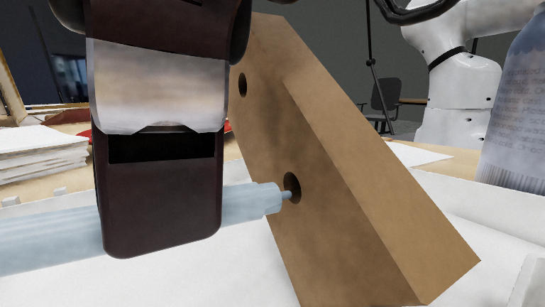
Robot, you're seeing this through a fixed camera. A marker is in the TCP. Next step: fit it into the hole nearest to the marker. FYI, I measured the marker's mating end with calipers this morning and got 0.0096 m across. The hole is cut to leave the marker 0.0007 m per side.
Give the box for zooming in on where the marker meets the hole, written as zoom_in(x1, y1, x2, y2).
zoom_in(200, 130, 320, 250)
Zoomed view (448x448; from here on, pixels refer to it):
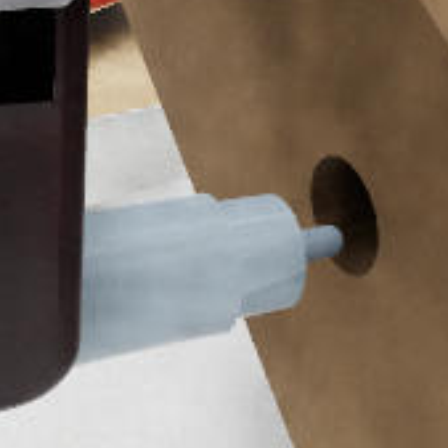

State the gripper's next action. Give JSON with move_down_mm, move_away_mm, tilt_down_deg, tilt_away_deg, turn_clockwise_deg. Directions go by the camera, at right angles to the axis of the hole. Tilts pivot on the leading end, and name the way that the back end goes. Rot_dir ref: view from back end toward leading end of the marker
{"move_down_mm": -1.9, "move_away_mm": -1.0, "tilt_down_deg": 5, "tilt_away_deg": 4, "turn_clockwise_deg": 0}
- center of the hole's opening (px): (342, 215)
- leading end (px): (340, 238)
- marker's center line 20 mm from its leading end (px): (126, 278)
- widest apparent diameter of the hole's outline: 126 px
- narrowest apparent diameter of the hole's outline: 61 px
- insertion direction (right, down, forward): [0.88, -0.16, 0.44]

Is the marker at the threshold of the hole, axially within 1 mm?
yes
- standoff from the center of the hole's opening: 0.3 mm
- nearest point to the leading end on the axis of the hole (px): (339, 216)
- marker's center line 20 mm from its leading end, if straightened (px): (125, 300)
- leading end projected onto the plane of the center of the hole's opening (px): (343, 238)
